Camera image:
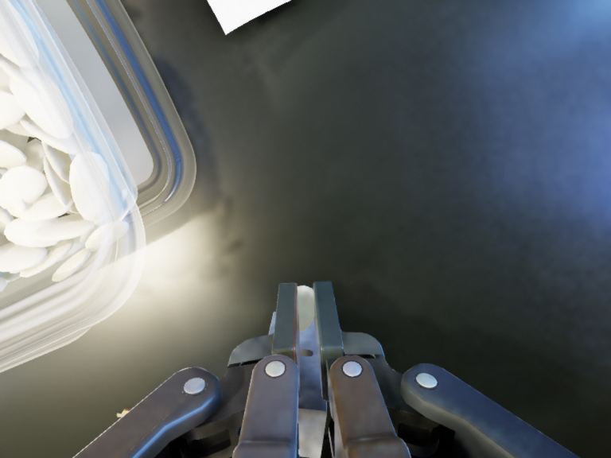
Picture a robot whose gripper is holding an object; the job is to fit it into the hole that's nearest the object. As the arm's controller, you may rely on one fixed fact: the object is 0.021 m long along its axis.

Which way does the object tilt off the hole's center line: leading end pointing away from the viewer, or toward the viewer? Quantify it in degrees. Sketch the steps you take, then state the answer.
If it were straight, the object would be seen about 58° from end-on
It's seen about 52° from end-on
Its tail end leans 58 - 52 = 6° toward the viewer, so its leading end points away from the viewer
So: away, 6°
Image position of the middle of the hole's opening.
(296, 351)
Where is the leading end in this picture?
(298, 331)
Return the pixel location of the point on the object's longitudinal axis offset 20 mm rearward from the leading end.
(303, 287)
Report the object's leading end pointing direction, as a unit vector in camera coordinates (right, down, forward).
[-0.10, 0.93, 0.36]
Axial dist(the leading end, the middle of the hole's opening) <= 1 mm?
no
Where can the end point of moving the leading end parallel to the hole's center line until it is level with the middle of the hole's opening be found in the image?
(296, 350)
